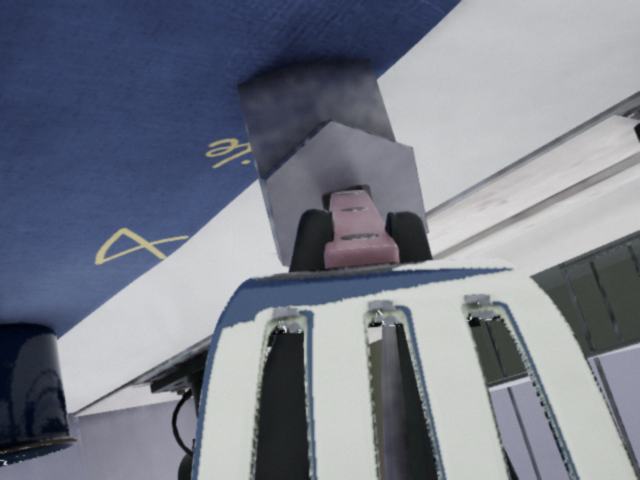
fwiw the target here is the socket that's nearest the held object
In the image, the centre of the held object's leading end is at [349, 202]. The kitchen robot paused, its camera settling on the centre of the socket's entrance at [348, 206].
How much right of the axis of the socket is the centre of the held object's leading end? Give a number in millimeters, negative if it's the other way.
0.2
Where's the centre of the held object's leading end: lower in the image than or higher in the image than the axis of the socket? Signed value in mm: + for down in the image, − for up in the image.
-1.6
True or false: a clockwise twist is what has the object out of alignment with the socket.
True
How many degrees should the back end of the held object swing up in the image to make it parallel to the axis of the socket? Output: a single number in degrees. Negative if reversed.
1
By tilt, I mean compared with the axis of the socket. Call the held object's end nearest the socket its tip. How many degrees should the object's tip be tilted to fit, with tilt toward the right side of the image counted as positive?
-10°
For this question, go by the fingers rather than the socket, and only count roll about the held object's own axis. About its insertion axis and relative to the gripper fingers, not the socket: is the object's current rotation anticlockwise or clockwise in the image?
anticlockwise
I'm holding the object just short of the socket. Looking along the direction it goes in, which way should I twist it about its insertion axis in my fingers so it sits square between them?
Clockwise
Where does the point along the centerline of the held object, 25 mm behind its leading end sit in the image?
[350, 210]
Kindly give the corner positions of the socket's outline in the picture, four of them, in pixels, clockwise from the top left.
[320, 193], [368, 182], [376, 220], [328, 231]
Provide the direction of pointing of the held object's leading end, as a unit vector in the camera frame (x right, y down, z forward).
[0.02, -0.14, 0.99]
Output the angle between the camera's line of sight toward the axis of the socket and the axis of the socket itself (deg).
12
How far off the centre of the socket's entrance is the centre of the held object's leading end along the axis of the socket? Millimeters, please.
Can't tell exactly when looking along the axis: about 0 to 17 mm. A side view would settle it.
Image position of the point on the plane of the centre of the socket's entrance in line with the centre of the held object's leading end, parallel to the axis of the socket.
[349, 202]
